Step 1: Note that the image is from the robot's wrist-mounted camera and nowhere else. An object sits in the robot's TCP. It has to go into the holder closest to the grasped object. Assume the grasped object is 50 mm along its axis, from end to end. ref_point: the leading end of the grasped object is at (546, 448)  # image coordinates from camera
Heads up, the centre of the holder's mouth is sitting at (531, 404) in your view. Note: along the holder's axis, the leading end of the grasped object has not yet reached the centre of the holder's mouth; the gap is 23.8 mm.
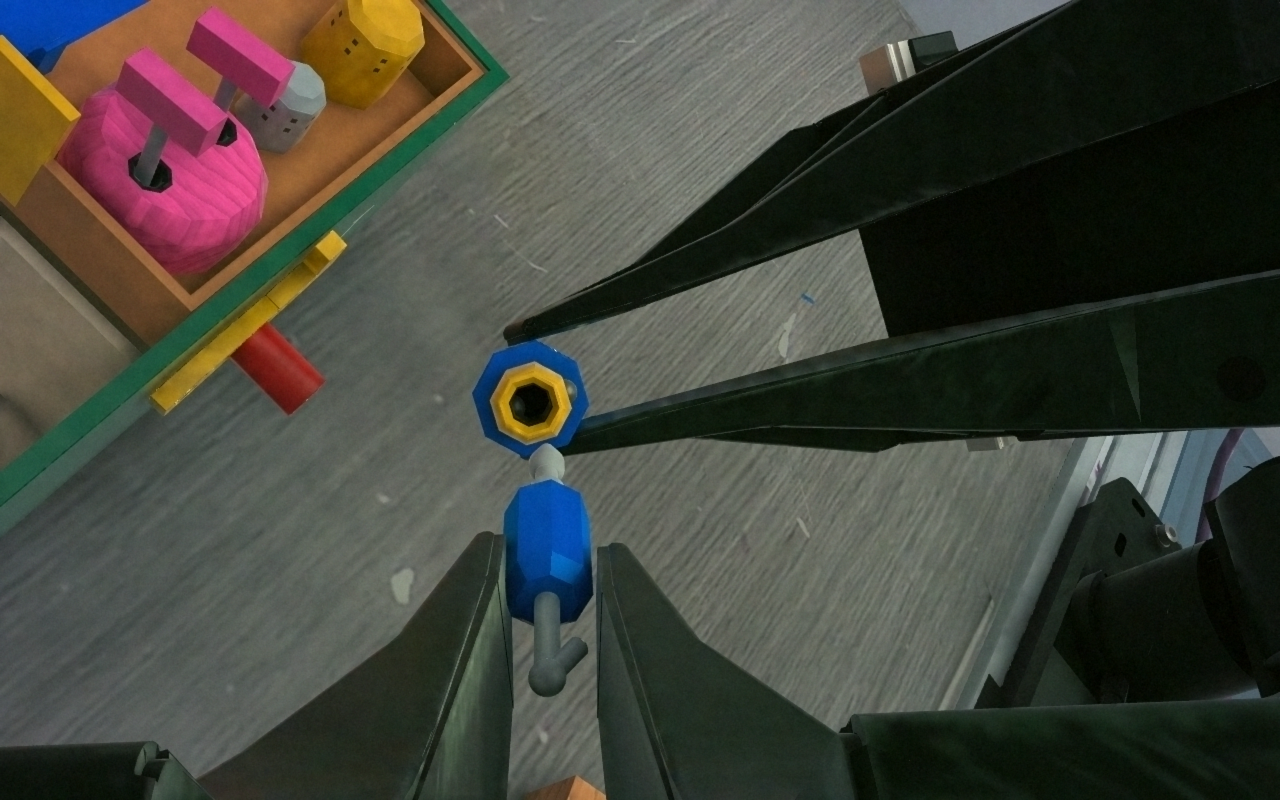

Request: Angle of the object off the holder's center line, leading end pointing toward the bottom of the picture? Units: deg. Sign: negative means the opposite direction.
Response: -20.2
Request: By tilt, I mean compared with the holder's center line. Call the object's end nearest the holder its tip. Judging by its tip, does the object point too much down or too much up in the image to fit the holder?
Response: up
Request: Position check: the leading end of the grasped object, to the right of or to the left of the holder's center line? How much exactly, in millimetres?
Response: Right, 2.4 mm
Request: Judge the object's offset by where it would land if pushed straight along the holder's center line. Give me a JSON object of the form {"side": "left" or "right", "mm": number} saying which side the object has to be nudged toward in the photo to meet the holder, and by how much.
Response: {"side": "left", "mm": 2.4}
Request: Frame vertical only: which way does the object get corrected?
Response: Toward the top
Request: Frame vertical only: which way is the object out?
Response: Toward the bottom
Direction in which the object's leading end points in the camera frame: [-0.06, -0.42, 0.91]
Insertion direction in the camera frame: [-0.06, -0.08, 1.00]
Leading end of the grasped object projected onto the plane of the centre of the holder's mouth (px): (547, 430)
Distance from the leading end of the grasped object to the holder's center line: 4.3 mm
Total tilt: 20.2 degrees
